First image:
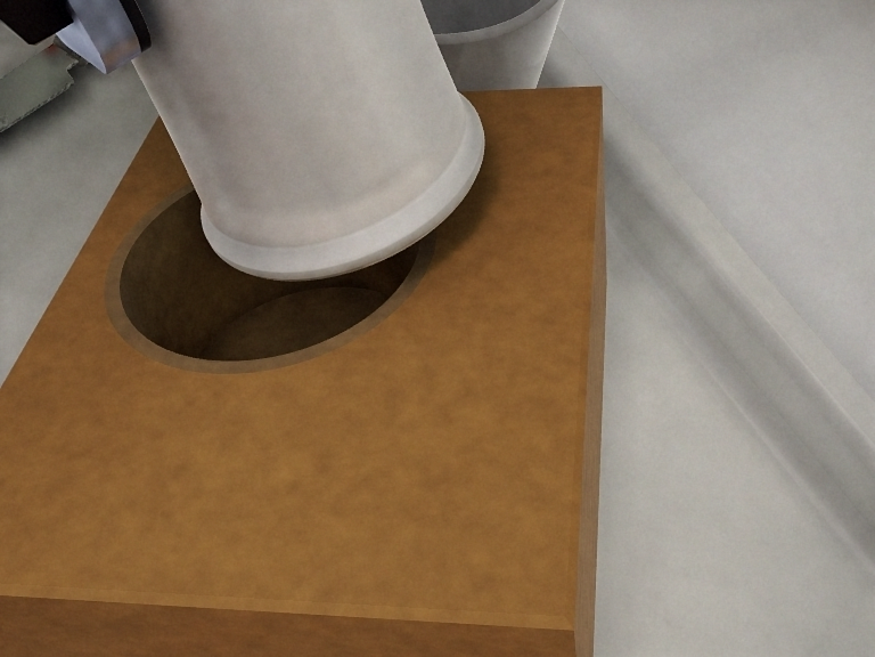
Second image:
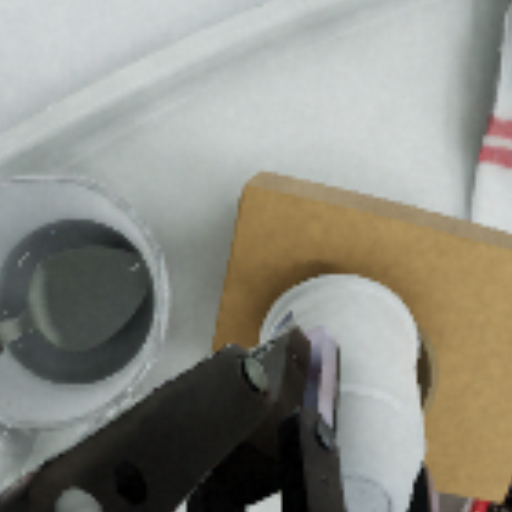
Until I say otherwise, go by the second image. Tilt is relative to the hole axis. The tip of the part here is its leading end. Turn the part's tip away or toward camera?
away

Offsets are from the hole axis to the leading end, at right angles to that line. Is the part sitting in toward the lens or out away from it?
in

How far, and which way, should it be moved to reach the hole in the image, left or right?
3.8 mm right
